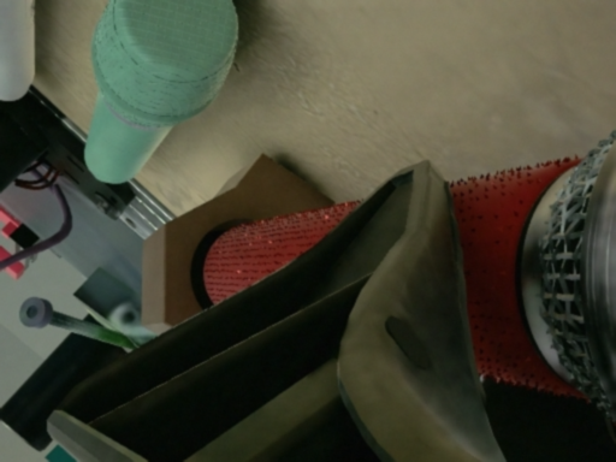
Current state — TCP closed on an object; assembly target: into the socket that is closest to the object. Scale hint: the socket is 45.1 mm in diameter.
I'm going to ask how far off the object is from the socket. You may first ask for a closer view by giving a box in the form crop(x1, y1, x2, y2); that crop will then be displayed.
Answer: crop(170, 190, 370, 390)
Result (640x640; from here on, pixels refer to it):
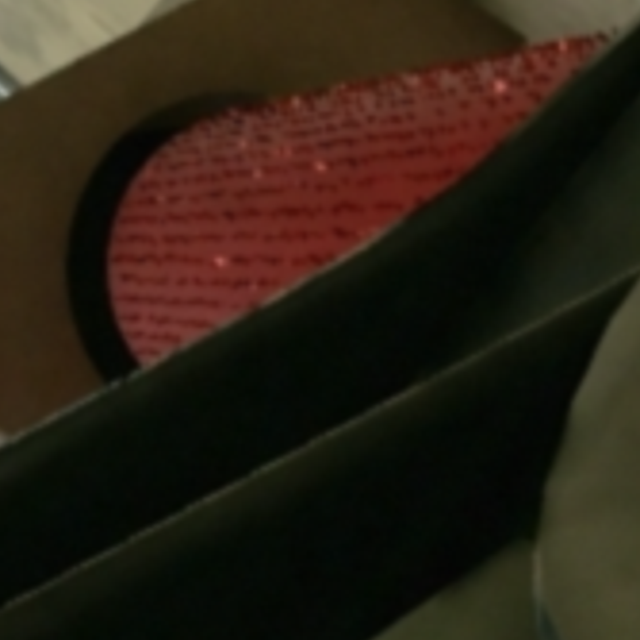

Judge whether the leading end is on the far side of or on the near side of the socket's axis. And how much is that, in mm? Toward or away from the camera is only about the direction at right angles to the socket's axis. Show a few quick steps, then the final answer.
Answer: Leading end at (255, 265), socket at (244, 269)
Gap along the axis ≈ 2.3 mm
Pushed straight in, it lands at (249, 266)
Its miss has a component of 5.7 px to the far side
Scale that way ≈ 7.64 px/mm
Offset = 5.7 / 7.64 = 0.7 mm
Answer: 0.7 mm to the far side

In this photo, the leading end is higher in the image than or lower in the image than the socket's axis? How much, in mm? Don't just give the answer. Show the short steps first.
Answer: Leading end at (255, 265), socket at (244, 269)
Gap along the axis ≈ 2.3 mm
Pushed straight in, it lands at (249, 266)
Its miss has a component of 1.2 px toward the top of the picture
Scale that way ≈ 8.04 px/mm
Offset = 1.2 / 8.04 = 0.1 mm
Answer: 0.1 mm higher

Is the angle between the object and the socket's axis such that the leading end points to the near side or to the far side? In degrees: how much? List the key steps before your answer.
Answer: Leading end at (255, 265)
10 mm back along its center line: (280, 265)
If it were straight, that would be at (280, 257)
The difference has a component of 2.0 px to the near side
At about 7.9 px/mm, that's 2.0 / 7.9 = 0.3 mm
Its tail end leans asin(0.3 / 10) = 2° that way, so its leading end points to the far side
Answer: 2 deg to the far side

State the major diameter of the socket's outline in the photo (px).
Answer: 362

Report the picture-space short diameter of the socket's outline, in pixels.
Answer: 342

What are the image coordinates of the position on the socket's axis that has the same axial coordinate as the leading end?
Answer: (250, 268)

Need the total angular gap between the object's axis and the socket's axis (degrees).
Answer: 5
